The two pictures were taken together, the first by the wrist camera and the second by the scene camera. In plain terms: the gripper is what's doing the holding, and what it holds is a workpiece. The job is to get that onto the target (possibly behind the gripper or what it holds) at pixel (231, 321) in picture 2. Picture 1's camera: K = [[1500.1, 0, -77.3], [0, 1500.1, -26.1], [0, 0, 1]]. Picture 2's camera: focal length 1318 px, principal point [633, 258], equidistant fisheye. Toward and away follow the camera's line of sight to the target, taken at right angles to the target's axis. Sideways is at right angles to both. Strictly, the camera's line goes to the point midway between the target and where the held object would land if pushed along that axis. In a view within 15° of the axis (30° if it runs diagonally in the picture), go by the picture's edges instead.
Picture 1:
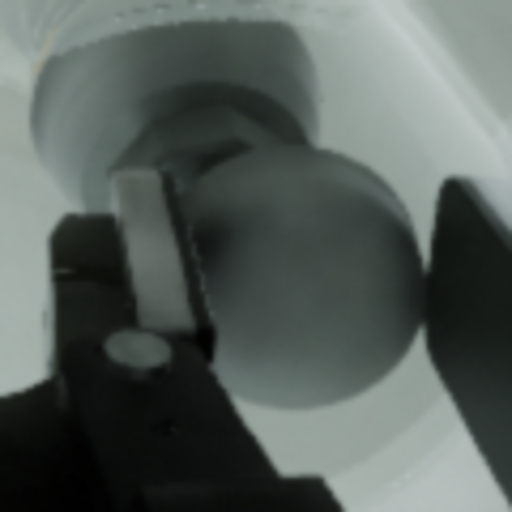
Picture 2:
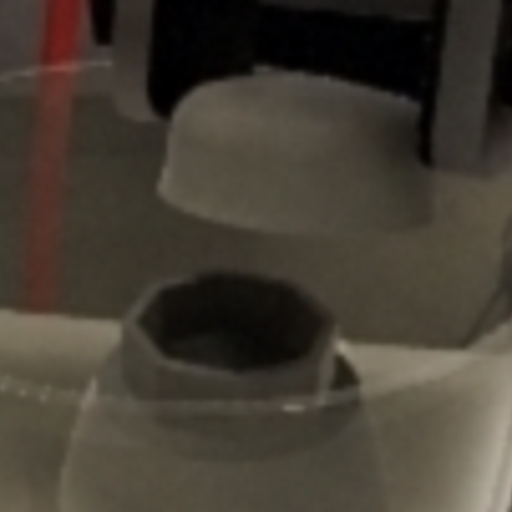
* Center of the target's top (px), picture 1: [209, 218]
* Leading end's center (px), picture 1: [284, 266]
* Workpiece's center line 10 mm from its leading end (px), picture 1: [302, 311]
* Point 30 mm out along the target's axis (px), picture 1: [267, 391]
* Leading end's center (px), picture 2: [299, 196]
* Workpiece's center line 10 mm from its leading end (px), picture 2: [308, 101]
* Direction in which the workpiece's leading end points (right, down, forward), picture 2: [-0.15, 0.95, 0.26]
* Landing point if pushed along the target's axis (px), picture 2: [290, 317]
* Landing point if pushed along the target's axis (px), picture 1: [255, 189]
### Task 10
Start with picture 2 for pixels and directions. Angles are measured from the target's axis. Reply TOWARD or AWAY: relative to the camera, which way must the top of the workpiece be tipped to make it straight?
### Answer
TOWARD
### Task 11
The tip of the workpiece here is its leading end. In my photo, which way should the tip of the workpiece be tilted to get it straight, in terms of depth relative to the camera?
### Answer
Away from the camera
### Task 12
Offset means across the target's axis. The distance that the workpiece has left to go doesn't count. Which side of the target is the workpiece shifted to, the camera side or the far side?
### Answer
The far side, 1.6 mm.
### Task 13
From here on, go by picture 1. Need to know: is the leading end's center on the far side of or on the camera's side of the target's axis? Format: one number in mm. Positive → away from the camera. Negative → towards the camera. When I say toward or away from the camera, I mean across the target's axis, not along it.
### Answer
-2.0
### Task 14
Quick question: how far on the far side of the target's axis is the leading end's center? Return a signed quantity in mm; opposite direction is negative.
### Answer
-2.0
